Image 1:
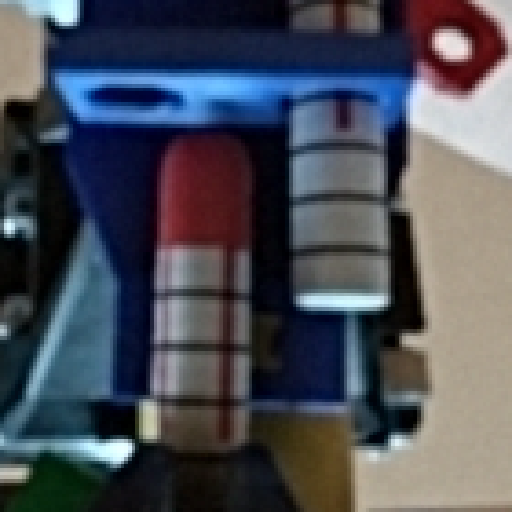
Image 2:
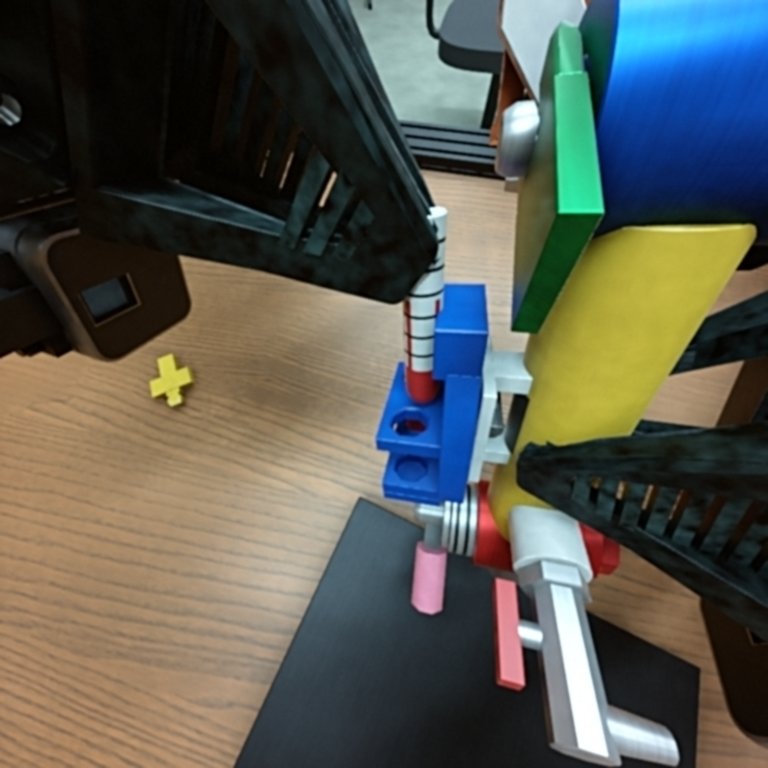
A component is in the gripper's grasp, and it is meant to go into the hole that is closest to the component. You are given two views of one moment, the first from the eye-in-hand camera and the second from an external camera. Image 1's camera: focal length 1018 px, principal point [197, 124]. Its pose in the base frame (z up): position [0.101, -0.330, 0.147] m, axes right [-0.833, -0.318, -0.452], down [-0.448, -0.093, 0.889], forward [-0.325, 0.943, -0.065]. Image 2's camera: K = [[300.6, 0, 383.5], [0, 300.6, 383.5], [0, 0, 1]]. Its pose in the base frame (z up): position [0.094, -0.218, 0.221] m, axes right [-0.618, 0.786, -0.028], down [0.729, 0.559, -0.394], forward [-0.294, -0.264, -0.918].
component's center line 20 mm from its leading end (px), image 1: [202, 334]
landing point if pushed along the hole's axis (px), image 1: [208, 105]
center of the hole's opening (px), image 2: [409, 421]
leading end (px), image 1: [207, 138]
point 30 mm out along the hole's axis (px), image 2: [406, 323]
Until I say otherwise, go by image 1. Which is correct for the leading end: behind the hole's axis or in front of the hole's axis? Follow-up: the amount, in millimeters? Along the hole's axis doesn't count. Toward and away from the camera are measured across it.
2 mm behind
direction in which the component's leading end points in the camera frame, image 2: [0.08, 0.77, 0.63]
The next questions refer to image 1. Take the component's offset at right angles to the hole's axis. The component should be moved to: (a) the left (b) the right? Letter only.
a
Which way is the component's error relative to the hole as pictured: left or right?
Right
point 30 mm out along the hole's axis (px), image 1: [125, 400]
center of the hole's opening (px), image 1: [137, 98]
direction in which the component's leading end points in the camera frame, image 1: [0.03, -0.97, 0.26]
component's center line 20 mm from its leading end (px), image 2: [422, 333]
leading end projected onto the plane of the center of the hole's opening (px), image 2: [422, 404]
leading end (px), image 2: [422, 395]
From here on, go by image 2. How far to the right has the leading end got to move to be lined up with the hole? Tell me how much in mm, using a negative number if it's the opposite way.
-4
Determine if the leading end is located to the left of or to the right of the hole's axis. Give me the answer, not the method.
right
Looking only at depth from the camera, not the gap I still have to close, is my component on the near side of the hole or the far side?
It's on the far side.
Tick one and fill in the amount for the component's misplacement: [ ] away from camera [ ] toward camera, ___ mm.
Away from camera, 7 mm
